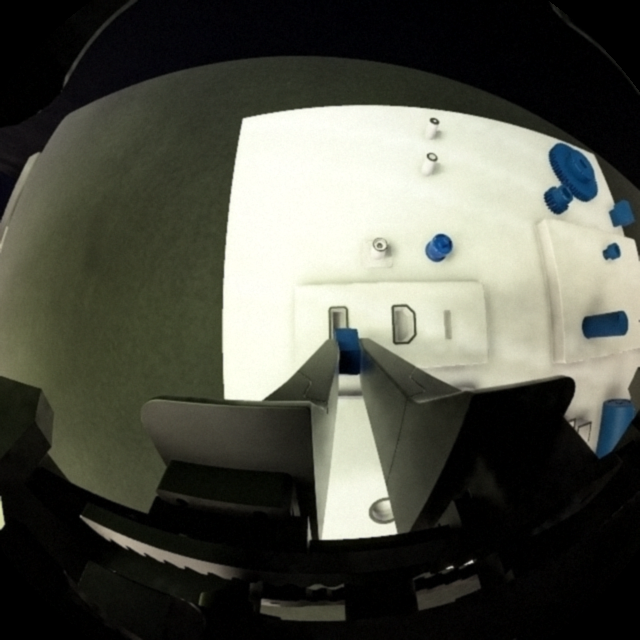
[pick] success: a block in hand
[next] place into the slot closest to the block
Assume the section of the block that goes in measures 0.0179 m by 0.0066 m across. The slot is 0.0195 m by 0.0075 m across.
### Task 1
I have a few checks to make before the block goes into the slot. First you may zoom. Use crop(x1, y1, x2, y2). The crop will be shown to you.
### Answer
crop(290, 280, 420, 410)
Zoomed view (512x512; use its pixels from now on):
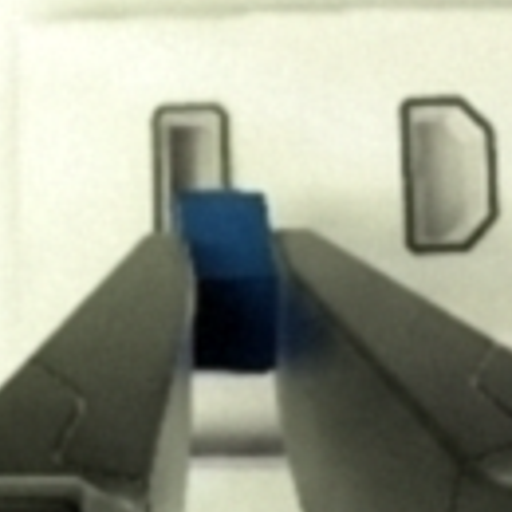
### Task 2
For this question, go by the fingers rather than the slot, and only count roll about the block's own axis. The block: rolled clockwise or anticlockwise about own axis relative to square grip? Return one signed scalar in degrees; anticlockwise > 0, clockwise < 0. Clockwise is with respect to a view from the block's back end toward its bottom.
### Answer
0
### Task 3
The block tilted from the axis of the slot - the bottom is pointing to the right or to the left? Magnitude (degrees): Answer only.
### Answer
4° left
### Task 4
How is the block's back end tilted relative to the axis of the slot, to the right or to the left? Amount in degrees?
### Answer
4° right
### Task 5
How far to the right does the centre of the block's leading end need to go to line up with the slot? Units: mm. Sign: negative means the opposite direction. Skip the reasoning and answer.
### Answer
-3.1
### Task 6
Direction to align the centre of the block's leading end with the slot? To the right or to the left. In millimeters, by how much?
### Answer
3.1 mm left
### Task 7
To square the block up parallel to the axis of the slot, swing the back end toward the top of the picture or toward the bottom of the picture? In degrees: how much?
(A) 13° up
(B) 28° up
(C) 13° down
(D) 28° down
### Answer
A
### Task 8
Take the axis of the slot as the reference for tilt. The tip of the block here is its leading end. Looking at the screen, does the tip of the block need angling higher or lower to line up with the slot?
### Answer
Lower
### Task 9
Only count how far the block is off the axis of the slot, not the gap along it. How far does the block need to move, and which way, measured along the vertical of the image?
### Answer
11.0 mm toward the top
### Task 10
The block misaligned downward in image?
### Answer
Yes
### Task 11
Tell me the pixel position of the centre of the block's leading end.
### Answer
[213, 262]
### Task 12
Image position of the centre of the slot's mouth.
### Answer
[191, 184]
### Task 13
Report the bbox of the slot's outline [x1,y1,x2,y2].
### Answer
[163, 115, 220, 253]
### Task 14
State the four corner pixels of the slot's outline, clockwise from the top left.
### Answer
[163, 117], [215, 115], [220, 252], [167, 253]
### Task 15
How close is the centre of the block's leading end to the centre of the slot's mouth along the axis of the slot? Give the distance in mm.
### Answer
Unclear from nearly end-on: probably 10 to 26 mm. A side view would settle it.
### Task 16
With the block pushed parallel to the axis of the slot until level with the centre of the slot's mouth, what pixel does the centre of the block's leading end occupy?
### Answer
[214, 261]
